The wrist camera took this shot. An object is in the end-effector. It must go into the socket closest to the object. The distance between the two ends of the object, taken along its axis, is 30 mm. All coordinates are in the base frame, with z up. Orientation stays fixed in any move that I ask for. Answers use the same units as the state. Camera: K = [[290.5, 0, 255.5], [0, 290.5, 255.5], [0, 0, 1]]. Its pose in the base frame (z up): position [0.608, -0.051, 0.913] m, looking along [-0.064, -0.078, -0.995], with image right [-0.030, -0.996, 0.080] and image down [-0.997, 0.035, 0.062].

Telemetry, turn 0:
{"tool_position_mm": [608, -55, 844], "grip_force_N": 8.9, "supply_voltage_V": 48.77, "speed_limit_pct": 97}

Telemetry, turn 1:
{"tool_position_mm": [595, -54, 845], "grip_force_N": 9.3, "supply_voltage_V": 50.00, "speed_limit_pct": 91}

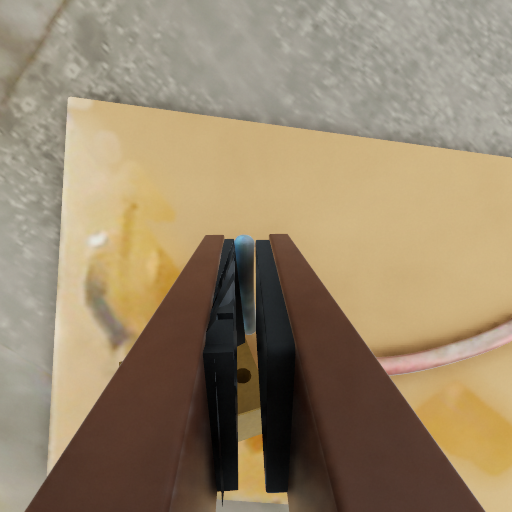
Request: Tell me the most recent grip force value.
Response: 9.3 N
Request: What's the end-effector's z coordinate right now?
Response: 845 mm
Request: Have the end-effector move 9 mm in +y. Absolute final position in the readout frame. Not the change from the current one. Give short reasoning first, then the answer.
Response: Now at [595, -54, 845]
Move by [0, 9, 0]
x: 595 + 0 = 595
y: -54 + 9 = -45
z: 845 + 0 = 845
So: [595, -45, 845]
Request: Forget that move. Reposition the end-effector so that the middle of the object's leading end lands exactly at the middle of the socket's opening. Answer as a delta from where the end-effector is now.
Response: [-20, 2, -15]
